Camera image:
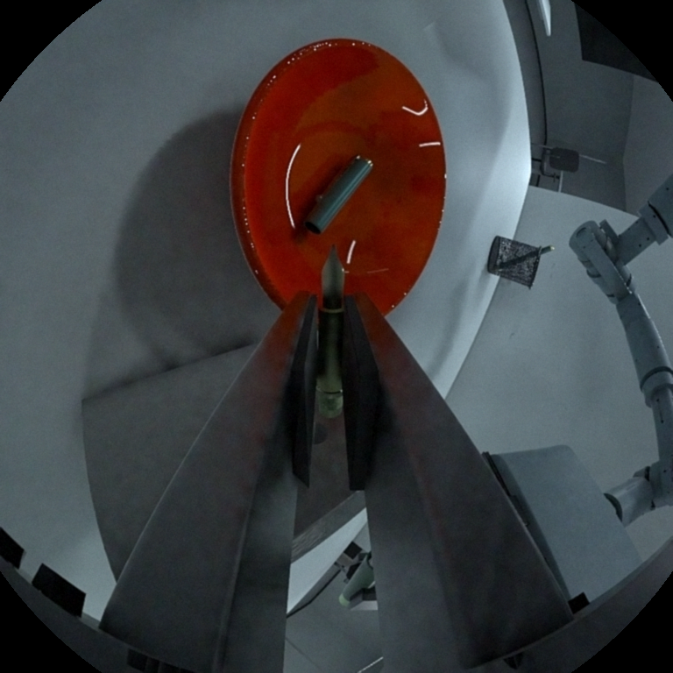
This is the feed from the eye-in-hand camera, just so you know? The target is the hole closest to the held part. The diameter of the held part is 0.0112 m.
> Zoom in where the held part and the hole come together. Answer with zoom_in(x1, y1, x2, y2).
zoom_in(240, 300, 430, 490)
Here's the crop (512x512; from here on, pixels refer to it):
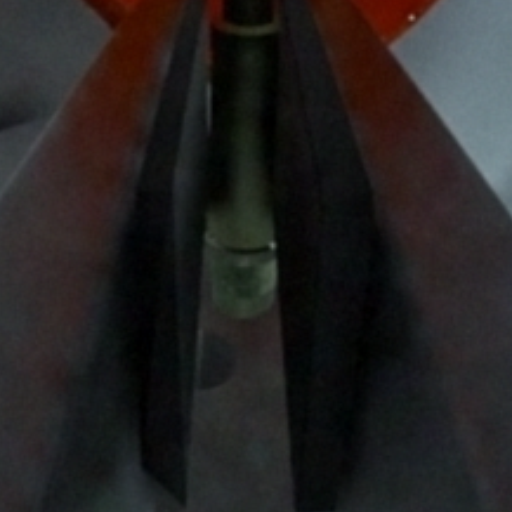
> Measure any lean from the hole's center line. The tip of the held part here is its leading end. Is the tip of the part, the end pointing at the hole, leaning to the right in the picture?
Yes
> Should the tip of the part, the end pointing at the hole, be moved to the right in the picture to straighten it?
No
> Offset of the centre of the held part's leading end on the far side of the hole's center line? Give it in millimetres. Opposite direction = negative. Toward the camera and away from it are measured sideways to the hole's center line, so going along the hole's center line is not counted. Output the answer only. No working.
5.0
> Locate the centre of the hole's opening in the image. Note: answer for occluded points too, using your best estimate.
[196, 359]
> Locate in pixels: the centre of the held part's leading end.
[242, 299]
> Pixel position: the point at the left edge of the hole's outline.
[154, 354]
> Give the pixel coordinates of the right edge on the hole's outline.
[238, 362]
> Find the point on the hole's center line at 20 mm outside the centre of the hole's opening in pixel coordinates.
[203, 249]
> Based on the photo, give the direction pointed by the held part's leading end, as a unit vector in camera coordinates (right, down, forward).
[-0.03, 0.90, 0.44]
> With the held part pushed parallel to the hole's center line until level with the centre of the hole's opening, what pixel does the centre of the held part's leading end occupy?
[238, 338]
